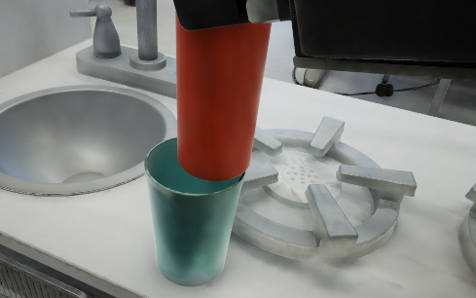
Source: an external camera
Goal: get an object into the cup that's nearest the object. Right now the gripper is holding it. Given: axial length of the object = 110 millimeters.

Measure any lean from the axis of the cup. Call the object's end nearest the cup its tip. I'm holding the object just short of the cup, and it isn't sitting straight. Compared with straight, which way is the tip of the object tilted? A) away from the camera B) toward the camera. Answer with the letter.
A

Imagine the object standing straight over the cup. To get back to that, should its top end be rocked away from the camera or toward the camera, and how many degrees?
Away from the camera, 4 degrees.

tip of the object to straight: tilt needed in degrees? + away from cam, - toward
-4°

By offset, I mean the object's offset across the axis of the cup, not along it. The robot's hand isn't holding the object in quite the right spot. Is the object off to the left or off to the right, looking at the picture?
It's off to the right.

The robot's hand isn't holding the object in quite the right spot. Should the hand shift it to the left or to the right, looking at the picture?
It should shift it to the left.

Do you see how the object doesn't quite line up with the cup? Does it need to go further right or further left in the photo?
It needs to go further left.

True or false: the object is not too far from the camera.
False

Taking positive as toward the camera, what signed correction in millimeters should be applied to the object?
+2.0 mm

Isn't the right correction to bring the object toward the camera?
Yes
